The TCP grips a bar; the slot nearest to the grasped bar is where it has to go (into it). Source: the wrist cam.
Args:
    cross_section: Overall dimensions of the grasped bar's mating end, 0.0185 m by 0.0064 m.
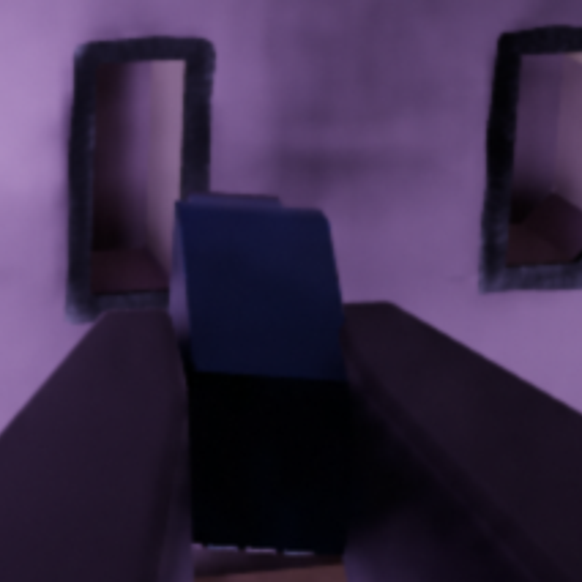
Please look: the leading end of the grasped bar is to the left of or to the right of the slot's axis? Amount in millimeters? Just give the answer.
right, 0.8 mm
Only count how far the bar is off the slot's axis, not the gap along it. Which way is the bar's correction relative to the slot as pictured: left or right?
Left
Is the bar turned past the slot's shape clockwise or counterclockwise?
clockwise
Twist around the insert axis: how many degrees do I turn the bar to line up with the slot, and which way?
2.5°, counterclockwise
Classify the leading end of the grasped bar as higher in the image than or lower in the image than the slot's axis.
lower
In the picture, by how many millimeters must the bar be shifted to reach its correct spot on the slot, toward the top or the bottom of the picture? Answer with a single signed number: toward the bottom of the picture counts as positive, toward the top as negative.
-4.3 mm
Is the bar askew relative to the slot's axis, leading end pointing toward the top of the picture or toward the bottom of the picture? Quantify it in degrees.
down, 7.2 deg
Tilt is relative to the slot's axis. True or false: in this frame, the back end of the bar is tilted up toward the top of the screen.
True
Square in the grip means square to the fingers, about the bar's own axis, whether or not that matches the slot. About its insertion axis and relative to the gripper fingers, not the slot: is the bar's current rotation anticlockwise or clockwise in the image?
clockwise
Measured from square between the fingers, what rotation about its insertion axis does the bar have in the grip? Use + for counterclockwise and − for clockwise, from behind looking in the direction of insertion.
-5.8°
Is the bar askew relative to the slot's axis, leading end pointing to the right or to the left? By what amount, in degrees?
right, 13.8 deg
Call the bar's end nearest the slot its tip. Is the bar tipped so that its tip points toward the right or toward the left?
Its tip points toward the right.
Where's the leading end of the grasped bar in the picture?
[224, 324]
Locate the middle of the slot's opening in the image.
[138, 178]
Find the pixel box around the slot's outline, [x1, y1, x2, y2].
[88, 58, 188, 297]
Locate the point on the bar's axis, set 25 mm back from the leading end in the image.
[268, 459]
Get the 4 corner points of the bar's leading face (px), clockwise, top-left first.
[185, 190], [278, 195], [262, 457], [170, 451]
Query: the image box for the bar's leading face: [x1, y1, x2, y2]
[170, 190, 278, 457]
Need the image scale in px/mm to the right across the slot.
12.2
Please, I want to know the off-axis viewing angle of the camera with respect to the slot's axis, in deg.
25.4 deg
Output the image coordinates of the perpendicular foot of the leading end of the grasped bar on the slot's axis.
[214, 267]
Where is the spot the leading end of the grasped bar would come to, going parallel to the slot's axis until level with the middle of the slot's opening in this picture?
[147, 229]
